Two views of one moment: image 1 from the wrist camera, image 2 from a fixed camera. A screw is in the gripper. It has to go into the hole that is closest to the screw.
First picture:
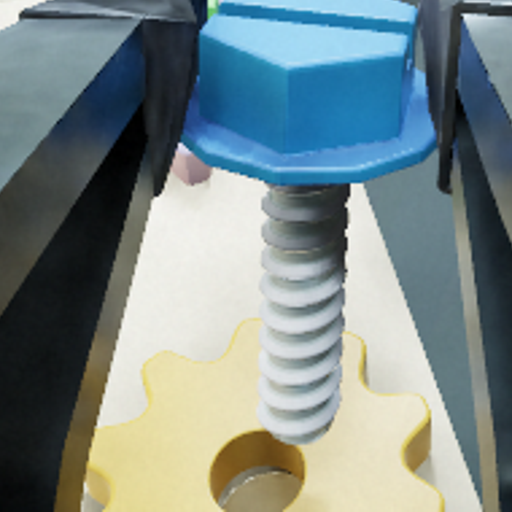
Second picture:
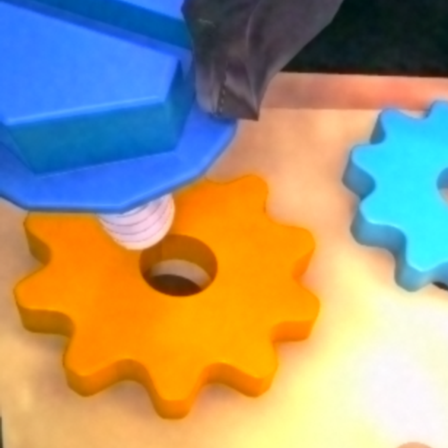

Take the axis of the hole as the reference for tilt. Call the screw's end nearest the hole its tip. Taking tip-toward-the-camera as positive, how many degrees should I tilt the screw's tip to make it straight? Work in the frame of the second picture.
15 degrees
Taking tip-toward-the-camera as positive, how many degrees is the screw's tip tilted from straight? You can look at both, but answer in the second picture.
-15 degrees
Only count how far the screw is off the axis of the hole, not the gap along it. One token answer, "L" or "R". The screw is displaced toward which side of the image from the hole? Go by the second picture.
L
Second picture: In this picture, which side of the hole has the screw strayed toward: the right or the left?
It has strayed toward the left.
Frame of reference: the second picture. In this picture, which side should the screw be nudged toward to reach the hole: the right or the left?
It should be nudged toward the right.
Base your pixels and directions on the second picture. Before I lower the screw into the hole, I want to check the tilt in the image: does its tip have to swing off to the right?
No
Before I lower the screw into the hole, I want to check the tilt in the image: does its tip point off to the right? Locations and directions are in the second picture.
Yes
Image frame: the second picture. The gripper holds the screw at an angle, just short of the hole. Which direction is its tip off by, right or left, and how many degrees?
Right, 6 degrees
